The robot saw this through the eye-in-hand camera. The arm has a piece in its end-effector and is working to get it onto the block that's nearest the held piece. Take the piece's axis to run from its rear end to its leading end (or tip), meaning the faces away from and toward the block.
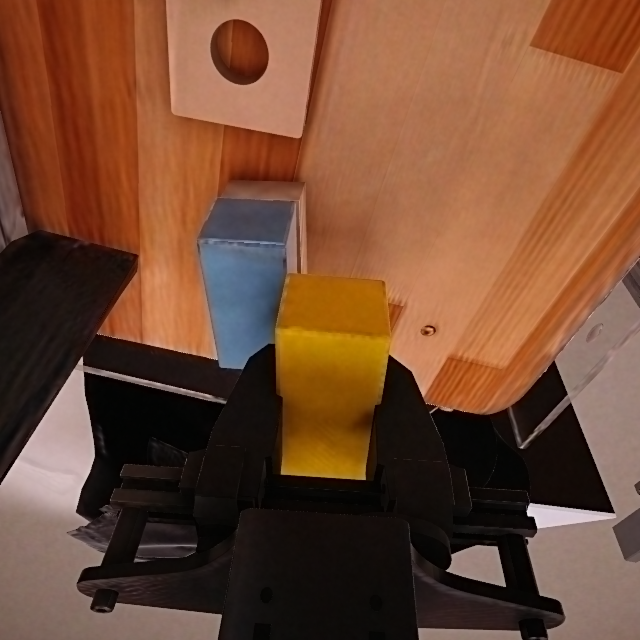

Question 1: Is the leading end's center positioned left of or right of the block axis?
right
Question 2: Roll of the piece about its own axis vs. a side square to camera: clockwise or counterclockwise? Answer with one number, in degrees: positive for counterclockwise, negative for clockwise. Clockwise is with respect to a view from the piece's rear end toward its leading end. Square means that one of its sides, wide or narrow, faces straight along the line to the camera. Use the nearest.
0
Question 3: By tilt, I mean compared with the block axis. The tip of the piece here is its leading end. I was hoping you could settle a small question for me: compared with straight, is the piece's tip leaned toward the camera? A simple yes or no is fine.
No
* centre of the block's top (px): [248, 314]
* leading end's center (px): [330, 355]
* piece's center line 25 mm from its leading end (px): [326, 410]
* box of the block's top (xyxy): [193, 239, 291, 374]
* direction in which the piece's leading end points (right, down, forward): [0.06, -0.56, 0.82]
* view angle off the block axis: 43°
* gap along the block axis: 16 mm
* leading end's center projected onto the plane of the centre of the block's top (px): [333, 321]
